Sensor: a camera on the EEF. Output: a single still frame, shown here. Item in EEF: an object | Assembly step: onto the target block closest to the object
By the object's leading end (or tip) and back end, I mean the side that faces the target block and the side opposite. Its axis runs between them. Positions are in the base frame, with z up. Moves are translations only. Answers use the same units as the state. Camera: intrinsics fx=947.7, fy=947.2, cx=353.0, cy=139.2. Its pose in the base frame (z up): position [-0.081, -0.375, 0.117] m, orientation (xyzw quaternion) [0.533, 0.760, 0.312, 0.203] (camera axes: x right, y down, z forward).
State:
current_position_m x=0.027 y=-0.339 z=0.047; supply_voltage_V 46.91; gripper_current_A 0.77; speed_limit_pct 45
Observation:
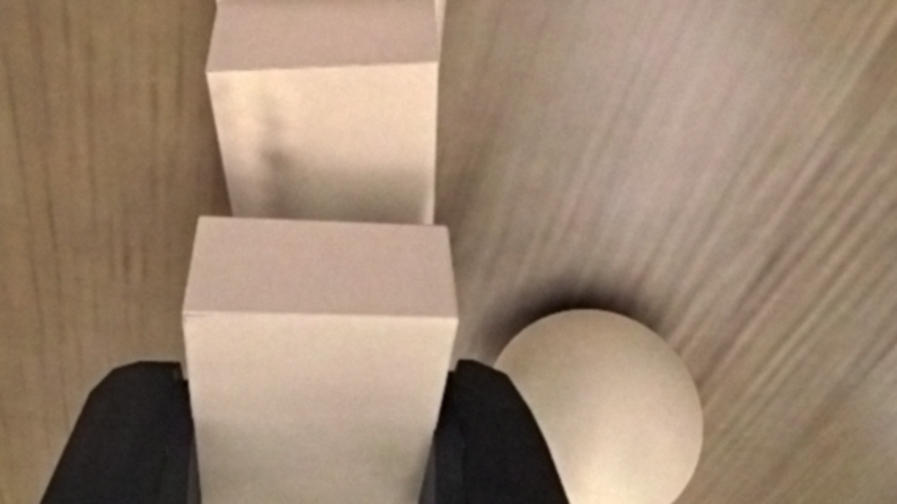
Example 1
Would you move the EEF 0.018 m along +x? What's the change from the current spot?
x=0.018 y=0.000 z=0.000

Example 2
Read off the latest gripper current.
0.77 A

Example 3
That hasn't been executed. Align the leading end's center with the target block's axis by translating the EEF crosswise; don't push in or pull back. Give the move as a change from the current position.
x=-0.013 y=-0.002 z=0.000
